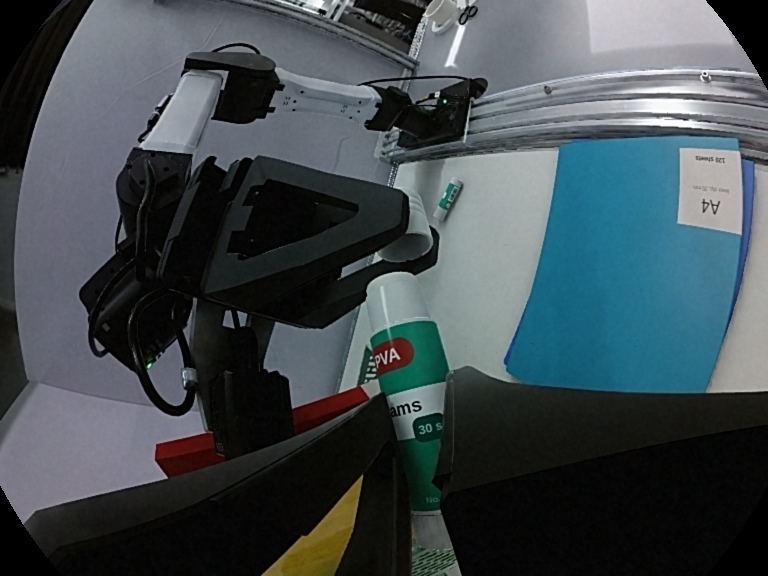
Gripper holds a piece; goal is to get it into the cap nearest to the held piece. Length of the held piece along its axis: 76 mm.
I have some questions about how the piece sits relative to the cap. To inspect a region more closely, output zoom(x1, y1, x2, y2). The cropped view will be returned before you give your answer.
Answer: zoom(120, 160, 480, 520)
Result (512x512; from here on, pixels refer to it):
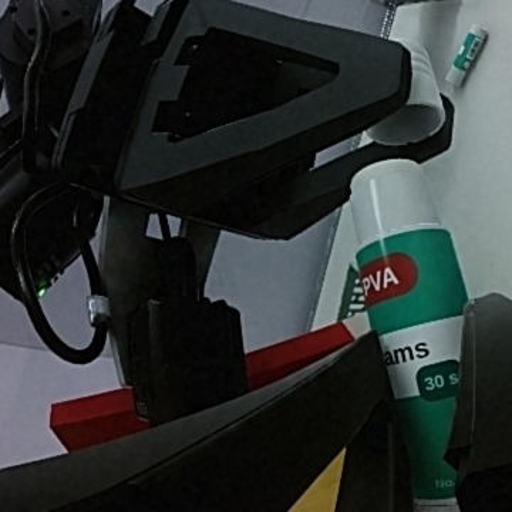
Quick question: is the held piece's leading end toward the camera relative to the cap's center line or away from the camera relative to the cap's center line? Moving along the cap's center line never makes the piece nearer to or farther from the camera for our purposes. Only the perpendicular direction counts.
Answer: toward
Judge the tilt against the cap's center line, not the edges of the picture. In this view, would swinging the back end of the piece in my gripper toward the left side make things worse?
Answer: No
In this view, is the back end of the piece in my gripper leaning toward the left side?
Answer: No
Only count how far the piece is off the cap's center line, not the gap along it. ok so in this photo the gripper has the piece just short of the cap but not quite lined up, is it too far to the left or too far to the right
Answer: too far to the left
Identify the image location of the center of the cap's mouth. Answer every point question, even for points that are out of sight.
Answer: (405, 125)
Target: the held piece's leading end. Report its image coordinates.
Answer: (385, 176)
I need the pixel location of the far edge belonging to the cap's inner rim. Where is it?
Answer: (408, 142)
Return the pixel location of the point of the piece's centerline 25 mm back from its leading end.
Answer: (413, 289)
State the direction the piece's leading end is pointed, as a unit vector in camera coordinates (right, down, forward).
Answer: [-0.21, -0.88, 0.43]
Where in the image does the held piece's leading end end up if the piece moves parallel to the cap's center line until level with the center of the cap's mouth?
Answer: (375, 117)
